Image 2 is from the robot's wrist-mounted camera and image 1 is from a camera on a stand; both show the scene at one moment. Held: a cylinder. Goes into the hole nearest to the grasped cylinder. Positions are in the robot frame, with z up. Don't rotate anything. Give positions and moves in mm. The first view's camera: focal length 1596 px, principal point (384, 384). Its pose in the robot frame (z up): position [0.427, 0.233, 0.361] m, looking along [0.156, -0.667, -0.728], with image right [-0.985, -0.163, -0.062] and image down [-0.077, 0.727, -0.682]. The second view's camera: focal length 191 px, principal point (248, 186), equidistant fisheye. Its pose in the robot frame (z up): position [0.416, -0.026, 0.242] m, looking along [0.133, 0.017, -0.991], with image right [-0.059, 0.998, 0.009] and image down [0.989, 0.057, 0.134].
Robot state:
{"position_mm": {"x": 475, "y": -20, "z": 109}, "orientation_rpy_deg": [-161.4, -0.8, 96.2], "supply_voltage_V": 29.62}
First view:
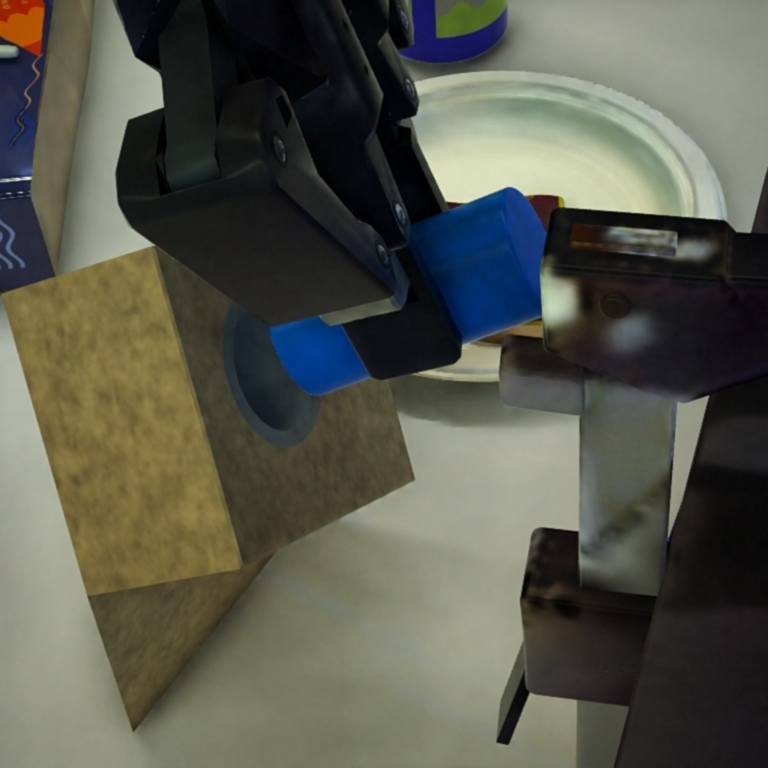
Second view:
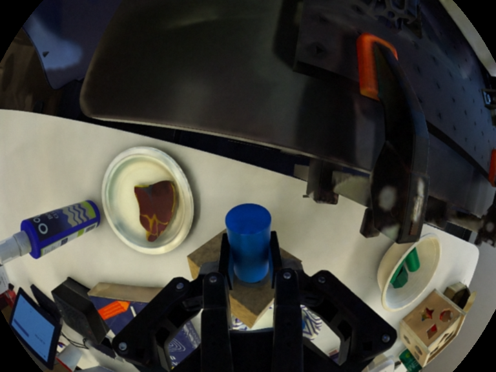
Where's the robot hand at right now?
{"x": 475, "y": -20, "z": 109}
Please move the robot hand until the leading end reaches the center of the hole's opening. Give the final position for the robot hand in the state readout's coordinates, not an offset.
{"x": 482, "y": -19, "z": 99}
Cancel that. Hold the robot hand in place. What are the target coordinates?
{"x": 475, "y": -20, "z": 109}
